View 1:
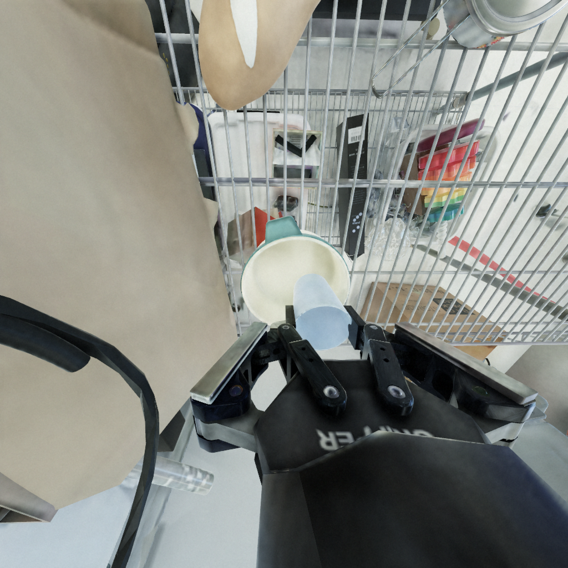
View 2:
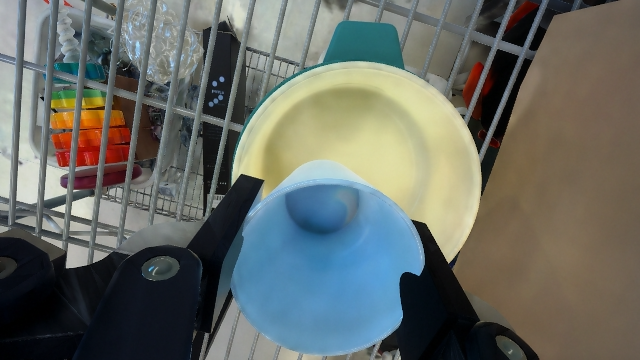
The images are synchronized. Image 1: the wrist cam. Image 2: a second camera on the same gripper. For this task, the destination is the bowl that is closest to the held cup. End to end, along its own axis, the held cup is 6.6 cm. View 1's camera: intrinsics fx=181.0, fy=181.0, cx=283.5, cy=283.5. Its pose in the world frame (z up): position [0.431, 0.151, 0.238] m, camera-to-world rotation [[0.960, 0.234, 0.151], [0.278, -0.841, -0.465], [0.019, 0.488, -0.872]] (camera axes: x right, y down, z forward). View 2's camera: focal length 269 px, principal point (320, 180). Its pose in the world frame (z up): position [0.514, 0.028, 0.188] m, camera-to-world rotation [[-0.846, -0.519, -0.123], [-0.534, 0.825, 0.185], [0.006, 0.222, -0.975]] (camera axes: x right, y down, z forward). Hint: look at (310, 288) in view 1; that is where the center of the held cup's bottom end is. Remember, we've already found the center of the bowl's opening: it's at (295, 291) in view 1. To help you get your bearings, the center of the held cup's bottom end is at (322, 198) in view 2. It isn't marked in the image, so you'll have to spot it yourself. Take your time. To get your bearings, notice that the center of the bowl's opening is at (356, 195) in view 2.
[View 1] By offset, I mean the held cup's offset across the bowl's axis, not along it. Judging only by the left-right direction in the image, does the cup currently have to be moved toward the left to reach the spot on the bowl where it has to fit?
Yes

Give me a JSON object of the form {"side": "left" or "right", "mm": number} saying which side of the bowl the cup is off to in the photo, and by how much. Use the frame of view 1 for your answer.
{"side": "right", "mm": 17.2}

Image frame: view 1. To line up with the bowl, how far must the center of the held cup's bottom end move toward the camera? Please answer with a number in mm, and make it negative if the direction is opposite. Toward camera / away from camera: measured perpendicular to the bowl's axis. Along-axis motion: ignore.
-1.4

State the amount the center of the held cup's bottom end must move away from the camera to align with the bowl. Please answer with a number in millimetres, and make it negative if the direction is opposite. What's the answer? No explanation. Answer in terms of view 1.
+1.4

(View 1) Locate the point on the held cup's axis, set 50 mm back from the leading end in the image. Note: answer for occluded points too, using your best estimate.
(318, 316)

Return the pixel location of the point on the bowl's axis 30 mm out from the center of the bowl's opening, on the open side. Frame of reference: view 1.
(298, 307)

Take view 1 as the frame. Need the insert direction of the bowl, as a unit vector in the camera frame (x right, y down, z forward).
[-0.02, -0.49, 0.87]

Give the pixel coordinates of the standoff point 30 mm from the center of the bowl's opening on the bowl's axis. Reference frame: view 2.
(367, 217)

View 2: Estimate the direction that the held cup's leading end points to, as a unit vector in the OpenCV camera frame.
[-0.01, -0.22, 0.97]

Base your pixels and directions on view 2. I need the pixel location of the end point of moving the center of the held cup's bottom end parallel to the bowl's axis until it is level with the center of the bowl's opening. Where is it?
(322, 196)

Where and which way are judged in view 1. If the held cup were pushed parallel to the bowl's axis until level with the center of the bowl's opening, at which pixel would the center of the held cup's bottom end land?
(310, 287)
